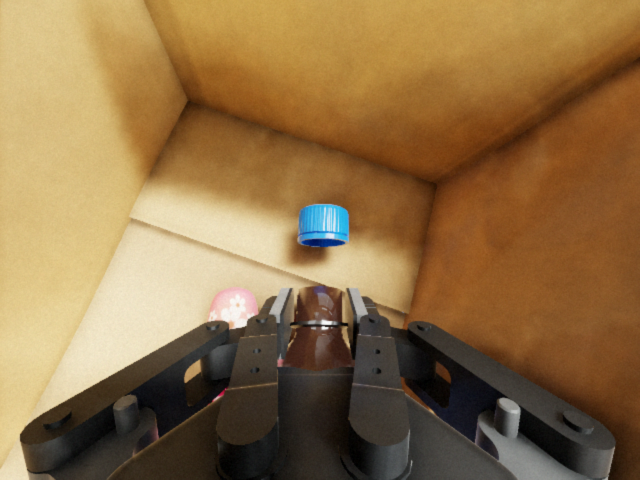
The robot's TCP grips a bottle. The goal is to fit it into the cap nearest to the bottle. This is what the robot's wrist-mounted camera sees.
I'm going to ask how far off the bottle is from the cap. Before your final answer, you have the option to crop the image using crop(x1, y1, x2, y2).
crop(240, 200, 420, 380)
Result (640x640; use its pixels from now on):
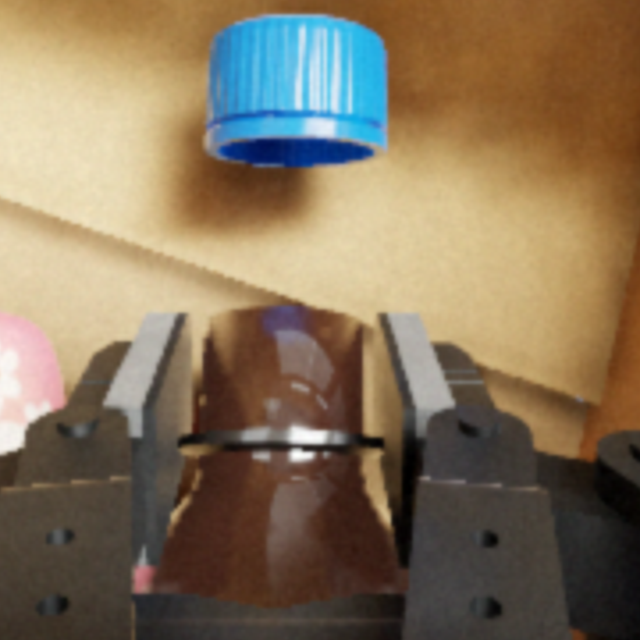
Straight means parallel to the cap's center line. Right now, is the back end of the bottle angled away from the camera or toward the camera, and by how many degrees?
Toward the camera, 12.3 degrees
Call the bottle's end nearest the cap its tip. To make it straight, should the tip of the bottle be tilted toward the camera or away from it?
The tip should be tilted 12.3° toward the camera.
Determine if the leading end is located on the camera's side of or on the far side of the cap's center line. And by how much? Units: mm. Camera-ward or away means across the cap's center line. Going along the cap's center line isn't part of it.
Can't tell exactly from this view: probably between 3.0 mm to the camera's side and 11.0 mm to the far side. I'd look again from closer, or from another side.
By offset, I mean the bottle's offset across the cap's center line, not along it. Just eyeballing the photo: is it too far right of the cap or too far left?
It's too far left.
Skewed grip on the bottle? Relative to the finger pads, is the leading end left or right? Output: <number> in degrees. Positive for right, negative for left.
0.5
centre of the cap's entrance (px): [295, 152]
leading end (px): [283, 324]
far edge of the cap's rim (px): [295, 165]
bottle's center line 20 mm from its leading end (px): [281, 455]
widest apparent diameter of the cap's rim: 157 px
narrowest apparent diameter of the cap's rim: 28 px
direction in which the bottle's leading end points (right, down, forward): [0.01, -0.92, 0.40]
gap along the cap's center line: 27.8 mm
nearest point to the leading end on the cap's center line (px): [294, 324]
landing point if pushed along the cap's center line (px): [285, 153]
